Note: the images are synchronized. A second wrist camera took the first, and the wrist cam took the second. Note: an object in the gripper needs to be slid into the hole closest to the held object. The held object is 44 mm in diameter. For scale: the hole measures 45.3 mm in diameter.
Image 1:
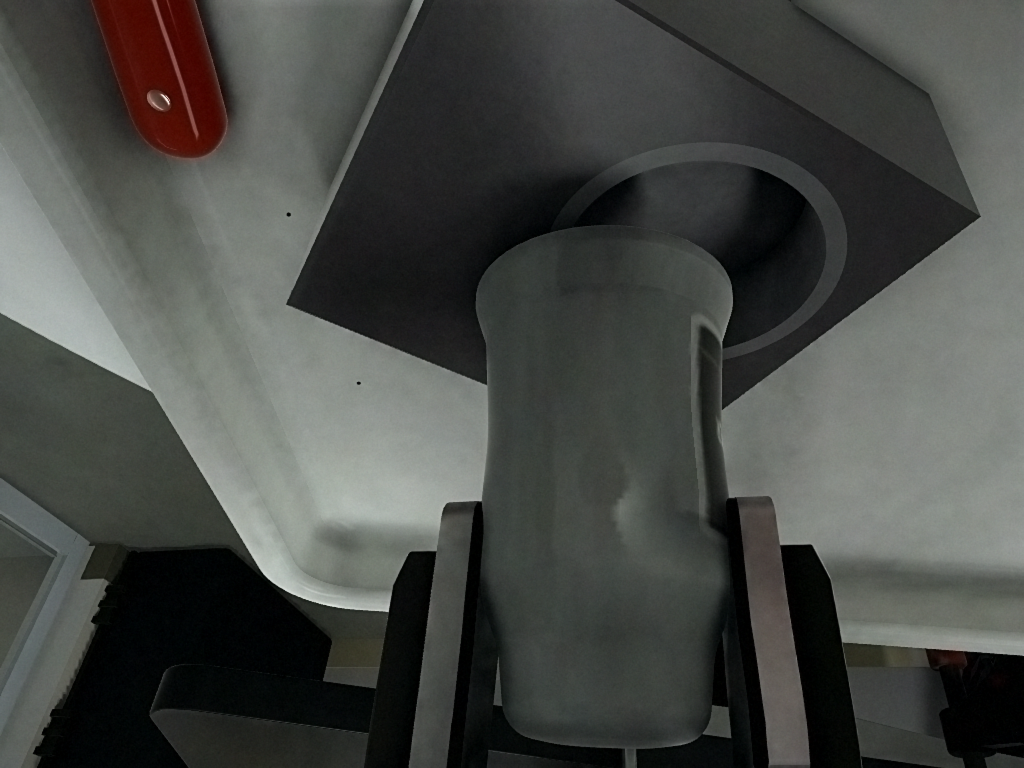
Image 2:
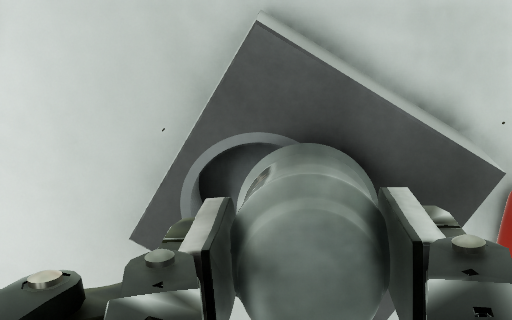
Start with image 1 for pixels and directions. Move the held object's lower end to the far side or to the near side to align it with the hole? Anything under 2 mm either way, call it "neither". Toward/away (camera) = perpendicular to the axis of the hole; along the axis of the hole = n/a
neither
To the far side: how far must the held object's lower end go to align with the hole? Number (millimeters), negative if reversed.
-0.3
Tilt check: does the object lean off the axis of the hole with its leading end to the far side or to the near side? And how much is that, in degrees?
Near side, 13°
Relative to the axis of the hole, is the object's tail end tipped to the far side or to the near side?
Far side
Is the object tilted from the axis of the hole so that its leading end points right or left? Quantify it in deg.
Left, 1°
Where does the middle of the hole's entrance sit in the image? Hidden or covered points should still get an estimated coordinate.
(690, 268)
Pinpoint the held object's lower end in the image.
(601, 298)
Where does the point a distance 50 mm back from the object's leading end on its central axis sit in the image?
(604, 586)
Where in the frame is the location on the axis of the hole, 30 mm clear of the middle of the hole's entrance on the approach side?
(699, 403)
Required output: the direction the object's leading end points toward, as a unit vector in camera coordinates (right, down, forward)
[0.04, -0.90, 0.43]
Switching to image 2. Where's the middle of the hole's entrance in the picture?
(259, 208)
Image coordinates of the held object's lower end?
(307, 212)
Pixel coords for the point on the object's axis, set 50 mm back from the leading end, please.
(309, 256)
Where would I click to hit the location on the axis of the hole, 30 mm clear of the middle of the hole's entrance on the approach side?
(255, 253)
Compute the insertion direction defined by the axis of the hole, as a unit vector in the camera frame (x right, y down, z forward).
[0.04, -0.33, 0.94]
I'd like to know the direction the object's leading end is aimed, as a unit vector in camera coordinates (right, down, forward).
[0.08, -0.11, 0.99]
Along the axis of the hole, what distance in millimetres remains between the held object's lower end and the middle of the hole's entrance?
6.3 mm
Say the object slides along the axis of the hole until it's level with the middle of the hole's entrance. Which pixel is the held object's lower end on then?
(306, 204)
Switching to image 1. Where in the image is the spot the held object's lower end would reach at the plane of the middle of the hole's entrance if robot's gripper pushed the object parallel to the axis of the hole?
(602, 273)
